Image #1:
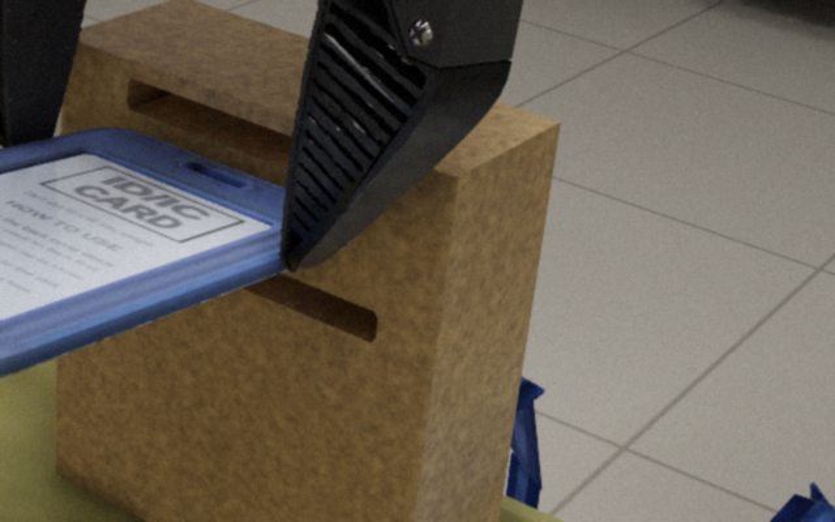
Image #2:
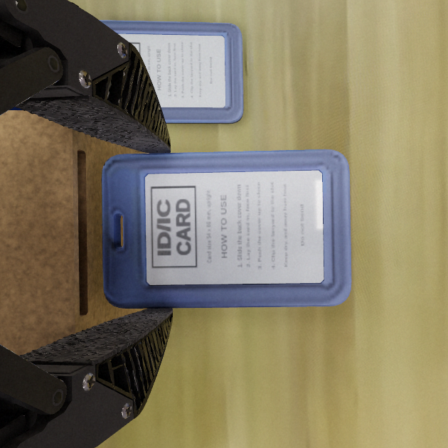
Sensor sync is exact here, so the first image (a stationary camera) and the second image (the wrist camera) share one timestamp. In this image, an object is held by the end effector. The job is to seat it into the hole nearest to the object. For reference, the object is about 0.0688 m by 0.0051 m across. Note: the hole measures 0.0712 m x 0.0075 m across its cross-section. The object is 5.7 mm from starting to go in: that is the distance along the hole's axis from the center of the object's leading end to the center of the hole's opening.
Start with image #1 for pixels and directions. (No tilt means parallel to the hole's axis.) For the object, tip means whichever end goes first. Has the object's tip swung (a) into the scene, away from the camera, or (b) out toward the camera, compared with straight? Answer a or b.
a
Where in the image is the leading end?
[236, 179]
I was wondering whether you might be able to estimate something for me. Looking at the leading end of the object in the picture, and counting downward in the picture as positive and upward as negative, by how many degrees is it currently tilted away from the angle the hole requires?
+5°
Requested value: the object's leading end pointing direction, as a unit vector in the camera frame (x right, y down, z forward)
[0.52, -0.22, 0.82]
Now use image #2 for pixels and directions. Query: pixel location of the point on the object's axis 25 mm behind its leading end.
[158, 230]
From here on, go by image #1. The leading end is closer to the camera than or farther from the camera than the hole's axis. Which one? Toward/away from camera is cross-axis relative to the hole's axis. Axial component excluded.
Farther
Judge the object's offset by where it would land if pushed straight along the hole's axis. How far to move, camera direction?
4.0 mm toward the camera.
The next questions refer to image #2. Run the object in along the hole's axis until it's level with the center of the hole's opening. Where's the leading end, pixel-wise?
[90, 231]
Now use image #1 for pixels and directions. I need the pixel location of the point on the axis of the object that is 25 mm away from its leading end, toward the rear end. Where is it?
[160, 202]
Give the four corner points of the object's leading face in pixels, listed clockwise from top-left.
[129, 126], [354, 213], [350, 236], [127, 148]
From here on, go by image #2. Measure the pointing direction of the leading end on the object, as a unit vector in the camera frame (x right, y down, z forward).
[-1.00, 0.02, 0.04]
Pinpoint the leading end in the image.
[103, 231]
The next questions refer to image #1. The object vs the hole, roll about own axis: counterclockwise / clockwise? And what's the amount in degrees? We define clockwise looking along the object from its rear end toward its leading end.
0°
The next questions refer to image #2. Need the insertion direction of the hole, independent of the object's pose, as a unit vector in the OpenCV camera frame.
[-1.00, 0.01, -0.08]
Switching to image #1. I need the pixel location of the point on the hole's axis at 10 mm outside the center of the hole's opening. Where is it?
[224, 152]
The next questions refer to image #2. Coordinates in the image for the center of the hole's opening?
[82, 232]
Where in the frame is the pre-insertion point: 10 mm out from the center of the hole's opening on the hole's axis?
[106, 232]
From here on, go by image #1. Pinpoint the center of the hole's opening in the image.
[253, 139]
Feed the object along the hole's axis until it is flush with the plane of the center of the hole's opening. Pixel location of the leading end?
[253, 172]
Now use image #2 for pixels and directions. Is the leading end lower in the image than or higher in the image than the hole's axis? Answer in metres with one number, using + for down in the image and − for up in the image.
-0.0005
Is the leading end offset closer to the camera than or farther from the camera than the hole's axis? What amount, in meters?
0.0074 m farther
